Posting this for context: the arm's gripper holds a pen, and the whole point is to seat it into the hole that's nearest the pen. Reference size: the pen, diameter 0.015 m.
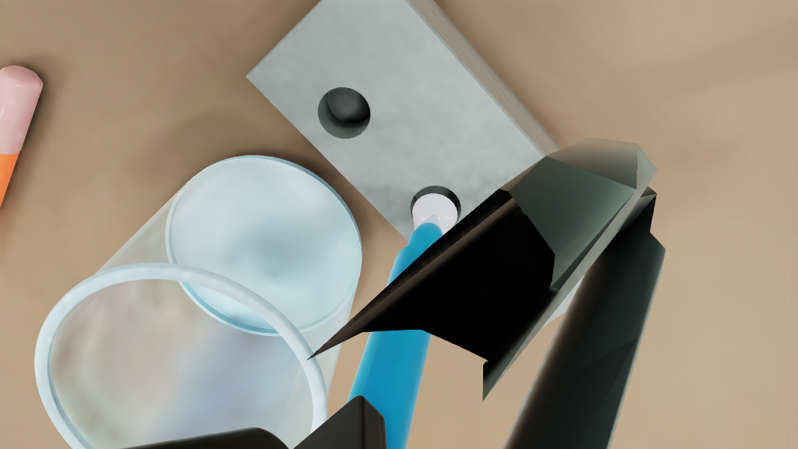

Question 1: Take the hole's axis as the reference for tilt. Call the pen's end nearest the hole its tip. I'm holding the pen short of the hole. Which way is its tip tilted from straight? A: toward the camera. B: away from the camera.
A
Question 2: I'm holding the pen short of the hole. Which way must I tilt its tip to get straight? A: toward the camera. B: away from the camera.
B
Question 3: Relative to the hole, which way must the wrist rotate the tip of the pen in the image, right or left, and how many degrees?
Left, 4 degrees
